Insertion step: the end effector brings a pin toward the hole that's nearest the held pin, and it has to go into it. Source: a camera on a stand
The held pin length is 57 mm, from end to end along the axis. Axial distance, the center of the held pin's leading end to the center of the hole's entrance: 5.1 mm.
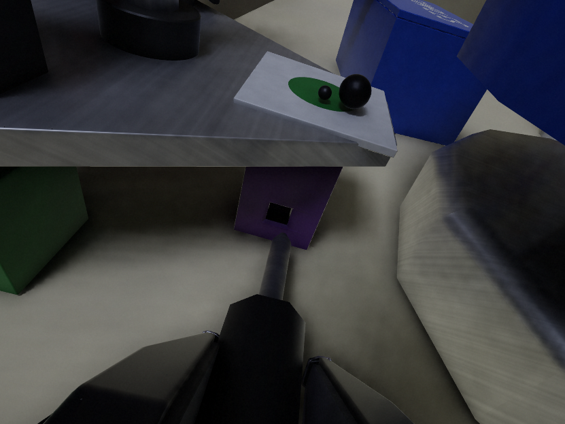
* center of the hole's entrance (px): [278, 215]
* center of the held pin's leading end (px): [283, 235]
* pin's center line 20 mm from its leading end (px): [272, 288]
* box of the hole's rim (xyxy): [265, 203, 292, 226]
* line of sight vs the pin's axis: 35 deg
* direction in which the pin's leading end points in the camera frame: [0.07, -0.54, 0.84]
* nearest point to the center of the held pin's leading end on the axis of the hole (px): [275, 227]
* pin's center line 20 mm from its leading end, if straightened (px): [268, 298]
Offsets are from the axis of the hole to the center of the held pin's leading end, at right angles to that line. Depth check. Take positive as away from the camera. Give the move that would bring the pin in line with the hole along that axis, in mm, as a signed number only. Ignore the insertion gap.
-1.8
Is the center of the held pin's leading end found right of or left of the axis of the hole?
right
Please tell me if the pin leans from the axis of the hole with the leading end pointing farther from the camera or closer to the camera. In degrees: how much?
10 deg farther
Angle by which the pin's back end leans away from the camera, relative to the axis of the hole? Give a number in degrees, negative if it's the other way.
-10
